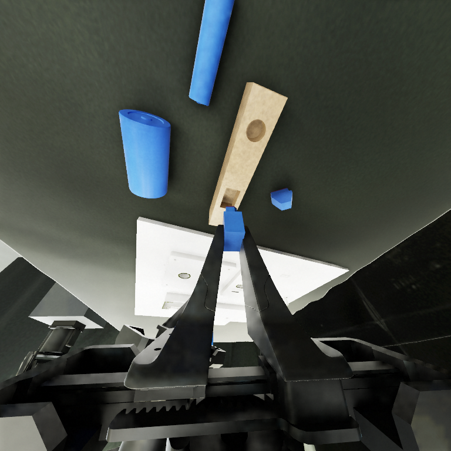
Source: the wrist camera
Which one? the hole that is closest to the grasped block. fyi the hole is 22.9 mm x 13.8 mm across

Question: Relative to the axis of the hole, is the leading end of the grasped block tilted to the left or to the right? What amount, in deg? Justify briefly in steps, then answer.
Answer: Leading end at (230, 214)
20 mm back along its center line: (232, 234)
If it were straight, that would be at (232, 233)
The difference has a component of 0.2 px to the left
At about 1.47 px/mm, that's 0.2 / 1.47 = 0.1 mm
Its tail end leans asin(0.1 / 20) = 0° that way
Final answer: 0 degrees
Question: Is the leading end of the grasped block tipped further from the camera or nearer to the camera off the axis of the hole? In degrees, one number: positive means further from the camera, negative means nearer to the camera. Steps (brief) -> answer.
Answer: If it were straight, the grasped block would be seen about 40° from end-on
It's seen about 43° from end-on
Its tail end leans 43 - 40 = 3° further from the camera, so its leading end points nearer to the camera
Final answer: -3
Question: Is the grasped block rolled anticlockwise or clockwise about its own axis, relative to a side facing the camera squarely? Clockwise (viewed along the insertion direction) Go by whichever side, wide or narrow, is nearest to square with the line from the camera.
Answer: clockwise
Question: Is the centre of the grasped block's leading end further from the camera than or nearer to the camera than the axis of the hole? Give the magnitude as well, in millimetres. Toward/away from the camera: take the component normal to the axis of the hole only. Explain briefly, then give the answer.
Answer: Leading end at (230, 214), hole at (229, 199)
Gap along the axis ≈ 31.8 mm
Pushed straight in, it lands at (228, 192)
Its miss has a component of 7.0 px nearer to the camera
Scale that way ≈ 0.91 px/mm
Offset = 7.0 / 0.91 = 7.7 mm
Final answer: nearer, 7.7 mm
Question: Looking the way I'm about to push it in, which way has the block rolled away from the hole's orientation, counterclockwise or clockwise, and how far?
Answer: Counterclockwise, 13°.
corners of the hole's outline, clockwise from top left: (226, 187), (240, 191), (232, 210), (219, 207)
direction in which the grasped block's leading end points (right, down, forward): [-0.04, -0.73, 0.68]
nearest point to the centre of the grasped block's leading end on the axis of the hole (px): (232, 221)
